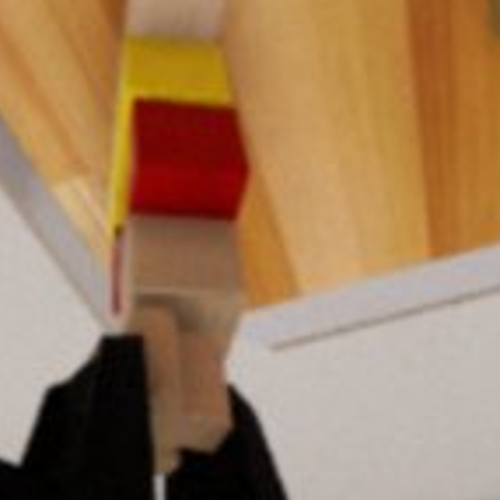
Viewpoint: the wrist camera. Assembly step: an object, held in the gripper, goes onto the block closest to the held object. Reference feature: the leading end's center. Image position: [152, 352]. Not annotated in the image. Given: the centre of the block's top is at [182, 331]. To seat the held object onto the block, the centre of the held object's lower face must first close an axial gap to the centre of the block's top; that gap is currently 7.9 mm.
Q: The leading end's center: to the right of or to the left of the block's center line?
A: Left

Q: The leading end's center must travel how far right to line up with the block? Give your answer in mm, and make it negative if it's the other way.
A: 8.1

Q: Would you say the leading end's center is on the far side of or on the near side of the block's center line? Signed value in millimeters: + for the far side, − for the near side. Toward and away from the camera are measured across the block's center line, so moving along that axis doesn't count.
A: -2.7

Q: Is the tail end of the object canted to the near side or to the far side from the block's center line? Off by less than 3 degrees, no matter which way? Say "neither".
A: Near side

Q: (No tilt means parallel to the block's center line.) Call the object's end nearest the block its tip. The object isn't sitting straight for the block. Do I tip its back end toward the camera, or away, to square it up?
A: Away
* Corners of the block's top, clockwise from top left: [132, 292], [250, 298], [226, 365], [120, 362]
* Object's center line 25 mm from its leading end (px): [155, 435]
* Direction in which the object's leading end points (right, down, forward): [-0.07, -0.69, 0.72]
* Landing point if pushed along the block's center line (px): [150, 327]
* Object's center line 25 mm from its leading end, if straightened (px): [157, 442]
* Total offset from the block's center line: 8.5 mm
